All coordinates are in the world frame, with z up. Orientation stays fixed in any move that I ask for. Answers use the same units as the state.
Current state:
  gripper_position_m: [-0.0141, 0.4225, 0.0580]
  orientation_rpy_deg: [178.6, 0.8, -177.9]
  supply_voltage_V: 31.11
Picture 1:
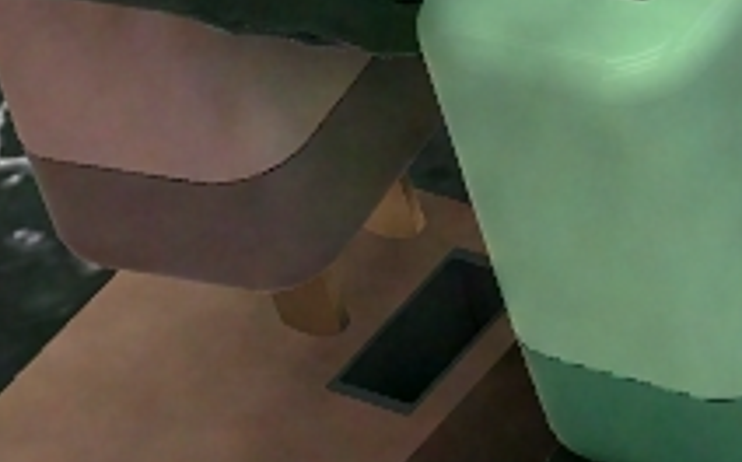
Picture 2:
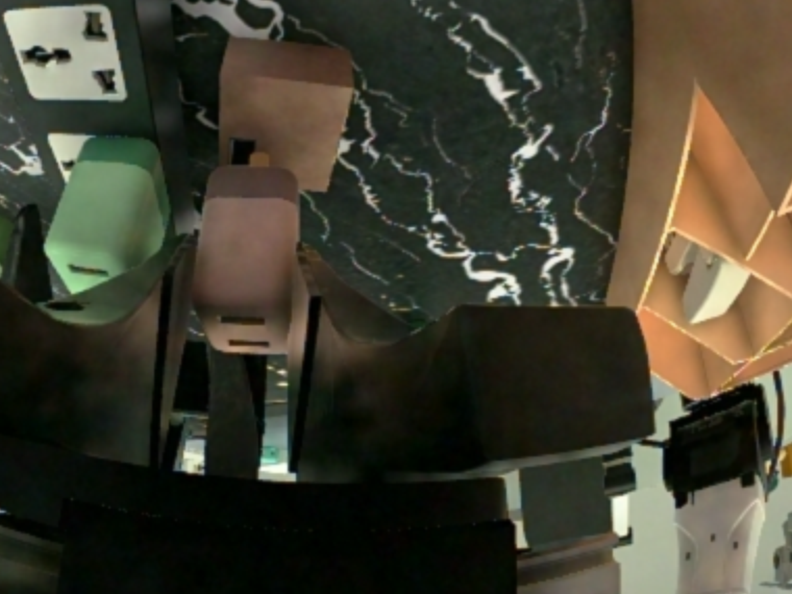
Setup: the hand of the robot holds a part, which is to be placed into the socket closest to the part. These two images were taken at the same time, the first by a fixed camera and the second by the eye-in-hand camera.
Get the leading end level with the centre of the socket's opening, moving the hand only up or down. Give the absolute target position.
[-0.0141, 0.4225, 0.0550]

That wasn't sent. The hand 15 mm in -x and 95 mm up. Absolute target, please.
[-0.0291, 0.4225, 0.1530]
